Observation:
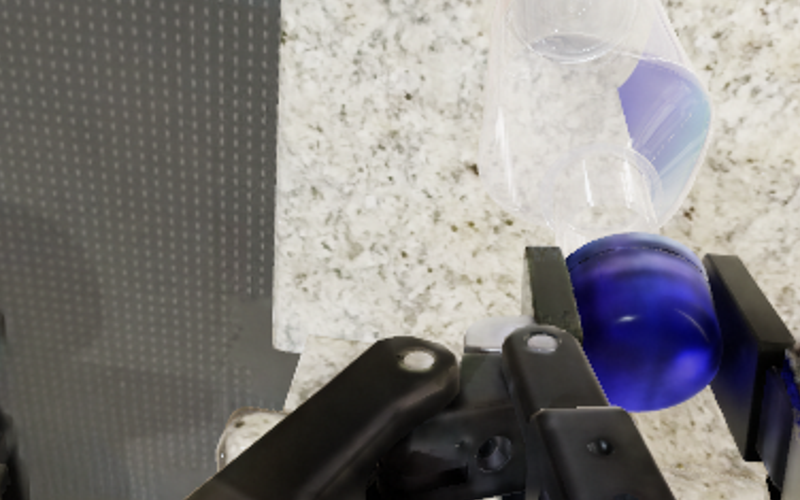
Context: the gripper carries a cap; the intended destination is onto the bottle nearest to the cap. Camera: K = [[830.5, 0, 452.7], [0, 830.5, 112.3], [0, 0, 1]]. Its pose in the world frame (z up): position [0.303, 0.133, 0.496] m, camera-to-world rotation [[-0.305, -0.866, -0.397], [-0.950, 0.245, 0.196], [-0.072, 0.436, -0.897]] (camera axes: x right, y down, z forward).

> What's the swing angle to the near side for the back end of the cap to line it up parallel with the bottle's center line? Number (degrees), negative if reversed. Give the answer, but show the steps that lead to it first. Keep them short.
If it were straight, the cap would be seen about 38° from end-on
It's seen about 47° from end-on
Its back end leans 47 - 38 = 9° to the far side, so its leading end points to the near side
So: 9
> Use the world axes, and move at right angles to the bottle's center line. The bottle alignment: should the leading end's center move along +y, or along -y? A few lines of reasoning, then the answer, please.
Move right ≈ -2.7 mm, along [-0.09, -1.00, 0.00]
Move to the far side ≈ 12.4 mm, along [-1.00, 0.09, 0.00]
y: -2.7 × -1.0 + 12.4 × 0.09 = 3.8 mm
So: +y
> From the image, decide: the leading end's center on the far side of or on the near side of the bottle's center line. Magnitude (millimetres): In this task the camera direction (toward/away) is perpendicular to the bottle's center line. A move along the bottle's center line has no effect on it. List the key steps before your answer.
Leading end at [628, 287], bottle at [607, 242]
Gap along the axis ≈ 34.1 mm
Pushed straight on, it lands at [611, 197]
Its miss has a component of 43.6 px to the near side
Scale that way ≈ 3.52 px/mm
Offset = 43.6 / 3.52 = 12.4 mm
So: 12.4 mm to the near side
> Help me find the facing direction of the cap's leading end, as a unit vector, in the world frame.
[0.16, -0.02, -0.99]
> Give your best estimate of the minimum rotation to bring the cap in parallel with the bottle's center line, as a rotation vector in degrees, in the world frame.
[1, 9, 0]
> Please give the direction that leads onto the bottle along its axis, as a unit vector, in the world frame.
[0.00, 0.00, -1.00]
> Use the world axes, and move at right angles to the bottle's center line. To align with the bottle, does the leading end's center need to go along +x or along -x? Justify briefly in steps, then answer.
Move right ≈ -2.7 mm, along [-0.09, -1.00, 0.00]
Move to the far side ≈ 12.4 mm, along [-1.00, 0.09, 0.00]
x: -2.7 × -0.09 + 12.4 × -1.0 = -12.2 mm
So: -x
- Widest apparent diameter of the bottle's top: 106 px
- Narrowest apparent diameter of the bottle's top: 86 px
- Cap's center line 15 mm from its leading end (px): [639, 348]
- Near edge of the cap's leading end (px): [618, 232]
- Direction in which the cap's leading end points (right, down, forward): [0.04, -0.57, 0.82]
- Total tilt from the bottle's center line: 9°
